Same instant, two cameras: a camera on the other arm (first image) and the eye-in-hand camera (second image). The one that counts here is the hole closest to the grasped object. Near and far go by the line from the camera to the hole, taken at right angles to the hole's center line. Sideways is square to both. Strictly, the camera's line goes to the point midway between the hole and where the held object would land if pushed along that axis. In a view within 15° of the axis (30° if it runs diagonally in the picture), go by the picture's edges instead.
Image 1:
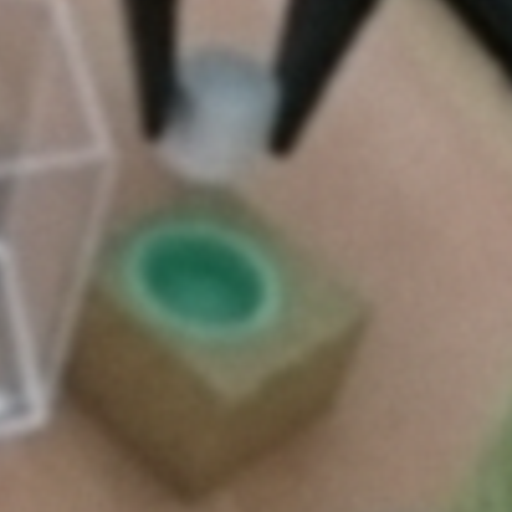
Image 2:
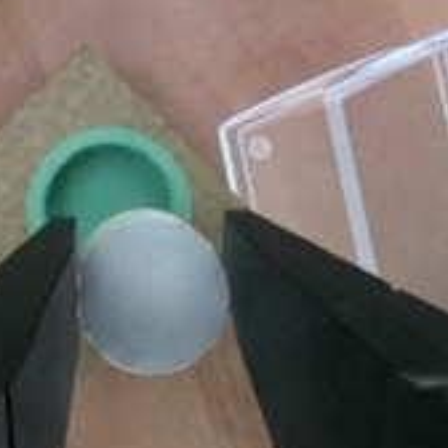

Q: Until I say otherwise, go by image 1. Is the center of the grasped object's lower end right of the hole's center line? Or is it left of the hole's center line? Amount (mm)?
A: Left, 8 mm
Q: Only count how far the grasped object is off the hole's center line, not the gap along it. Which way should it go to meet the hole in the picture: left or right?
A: Right
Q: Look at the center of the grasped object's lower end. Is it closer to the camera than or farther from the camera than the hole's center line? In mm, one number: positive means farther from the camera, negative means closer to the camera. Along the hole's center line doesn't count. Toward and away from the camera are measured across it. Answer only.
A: 8
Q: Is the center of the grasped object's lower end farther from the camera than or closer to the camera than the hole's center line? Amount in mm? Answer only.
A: Farther, 8 mm
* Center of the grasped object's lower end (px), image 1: [207, 147]
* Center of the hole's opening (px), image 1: [202, 279]
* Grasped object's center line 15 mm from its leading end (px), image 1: [224, 90]
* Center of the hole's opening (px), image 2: [109, 209]
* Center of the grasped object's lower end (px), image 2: [144, 277]
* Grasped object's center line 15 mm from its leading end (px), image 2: [151, 292]
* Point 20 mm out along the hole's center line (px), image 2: [111, 214]
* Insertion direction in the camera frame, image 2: [-0.02, 0.04, 1.00]
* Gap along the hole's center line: 28 mm
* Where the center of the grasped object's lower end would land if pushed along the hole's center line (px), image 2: [134, 257]
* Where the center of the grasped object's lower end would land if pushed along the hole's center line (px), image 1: [177, 243]
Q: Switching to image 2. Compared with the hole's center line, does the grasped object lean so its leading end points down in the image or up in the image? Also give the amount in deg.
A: Down, 0.2 degrees
